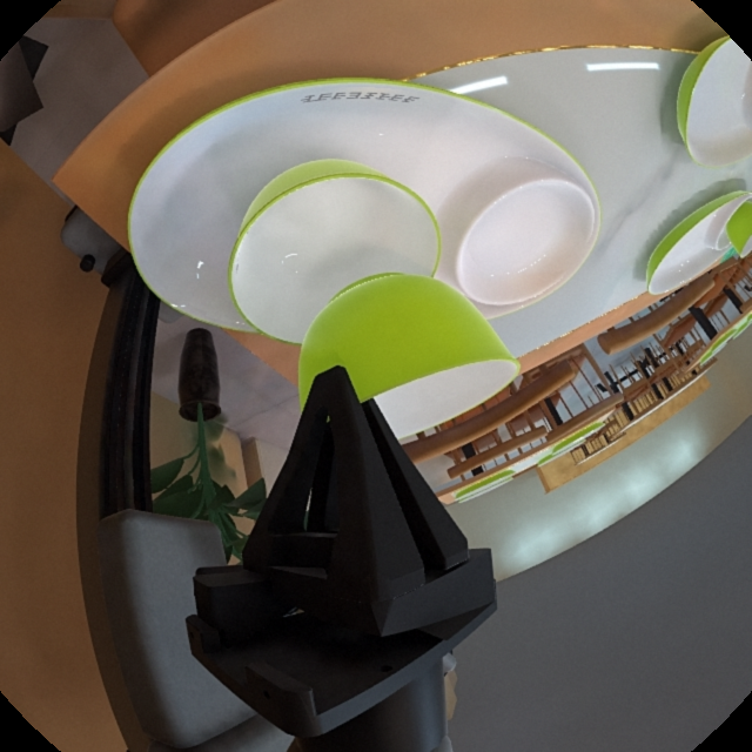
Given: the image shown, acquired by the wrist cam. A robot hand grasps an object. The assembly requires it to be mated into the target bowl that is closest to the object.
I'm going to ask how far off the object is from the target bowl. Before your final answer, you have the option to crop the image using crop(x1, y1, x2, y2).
crop(180, 80, 570, 470)
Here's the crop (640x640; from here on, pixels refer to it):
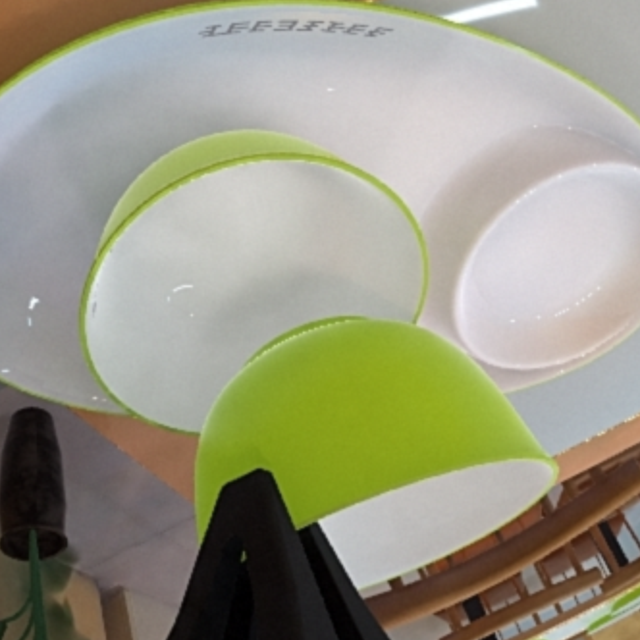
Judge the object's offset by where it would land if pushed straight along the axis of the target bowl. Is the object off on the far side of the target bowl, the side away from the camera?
Yes
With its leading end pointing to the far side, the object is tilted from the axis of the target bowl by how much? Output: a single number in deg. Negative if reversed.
-10
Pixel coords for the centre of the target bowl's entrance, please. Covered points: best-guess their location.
(263, 321)
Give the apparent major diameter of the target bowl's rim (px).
348
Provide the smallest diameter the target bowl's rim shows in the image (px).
260
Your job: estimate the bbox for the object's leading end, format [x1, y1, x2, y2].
[232, 315, 399, 421]
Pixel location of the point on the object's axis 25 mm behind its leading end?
(342, 435)
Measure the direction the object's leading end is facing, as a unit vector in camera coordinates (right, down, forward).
[-0.32, -0.88, 0.34]
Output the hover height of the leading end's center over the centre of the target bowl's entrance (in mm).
5.3
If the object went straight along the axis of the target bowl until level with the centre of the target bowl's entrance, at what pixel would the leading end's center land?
(313, 363)
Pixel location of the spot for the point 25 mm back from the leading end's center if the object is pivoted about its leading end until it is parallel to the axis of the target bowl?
(341, 428)
